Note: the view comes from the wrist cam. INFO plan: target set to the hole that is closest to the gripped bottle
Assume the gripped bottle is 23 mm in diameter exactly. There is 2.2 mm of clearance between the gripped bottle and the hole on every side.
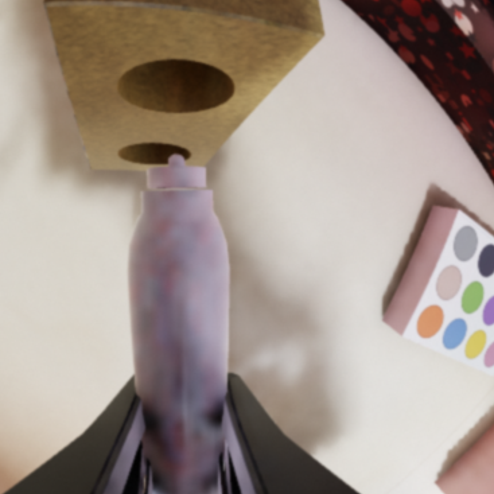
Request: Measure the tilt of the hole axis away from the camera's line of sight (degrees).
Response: 62 degrees
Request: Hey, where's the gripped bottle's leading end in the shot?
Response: (176, 153)
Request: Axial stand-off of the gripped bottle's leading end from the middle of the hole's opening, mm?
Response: 16.8 mm
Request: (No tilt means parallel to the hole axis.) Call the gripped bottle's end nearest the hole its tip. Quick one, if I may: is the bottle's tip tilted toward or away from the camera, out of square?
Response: Toward
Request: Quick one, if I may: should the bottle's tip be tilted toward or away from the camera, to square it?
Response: Away
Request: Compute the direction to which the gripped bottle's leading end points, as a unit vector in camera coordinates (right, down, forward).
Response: [-0.01, -0.98, -0.22]
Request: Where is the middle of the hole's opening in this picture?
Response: (175, 89)
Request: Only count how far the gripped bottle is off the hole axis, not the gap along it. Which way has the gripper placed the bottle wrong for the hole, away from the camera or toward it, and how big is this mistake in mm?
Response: Toward the camera, 1.7 mm.
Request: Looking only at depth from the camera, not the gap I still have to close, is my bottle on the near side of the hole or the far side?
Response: It's on the near side.
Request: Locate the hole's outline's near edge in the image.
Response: (176, 59)
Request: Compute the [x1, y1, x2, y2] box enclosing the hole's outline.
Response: [116, 59, 234, 112]
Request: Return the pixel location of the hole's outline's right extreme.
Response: (234, 92)
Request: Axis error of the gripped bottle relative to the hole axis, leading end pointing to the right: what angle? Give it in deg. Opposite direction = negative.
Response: -2
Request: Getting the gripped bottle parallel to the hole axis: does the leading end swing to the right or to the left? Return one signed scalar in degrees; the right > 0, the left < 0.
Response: 2
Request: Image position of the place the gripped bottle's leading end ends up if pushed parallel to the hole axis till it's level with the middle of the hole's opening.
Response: (178, 86)
